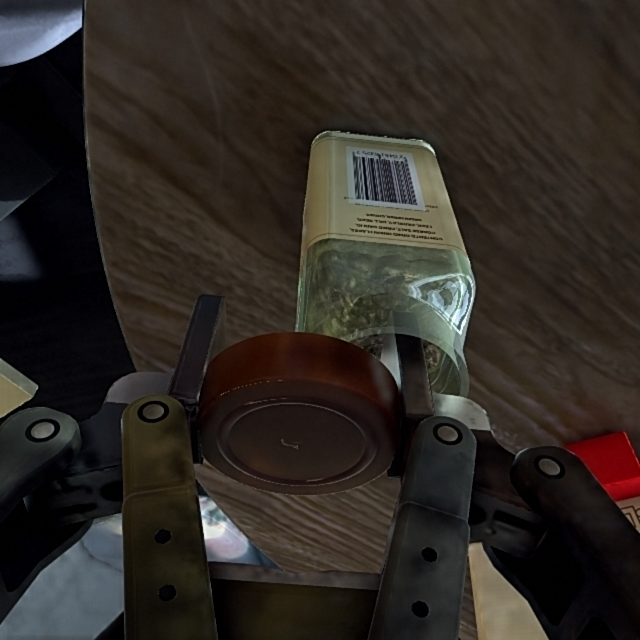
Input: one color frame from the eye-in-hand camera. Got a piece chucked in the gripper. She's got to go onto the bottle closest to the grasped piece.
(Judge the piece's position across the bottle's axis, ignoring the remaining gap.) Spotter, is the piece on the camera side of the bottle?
Yes
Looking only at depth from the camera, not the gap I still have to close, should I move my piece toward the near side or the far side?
Toward the far side.
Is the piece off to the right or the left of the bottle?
It's off to the left.
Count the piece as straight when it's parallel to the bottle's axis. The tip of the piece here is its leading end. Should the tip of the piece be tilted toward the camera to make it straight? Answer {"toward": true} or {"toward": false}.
{"toward": false}
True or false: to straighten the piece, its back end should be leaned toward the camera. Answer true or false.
true
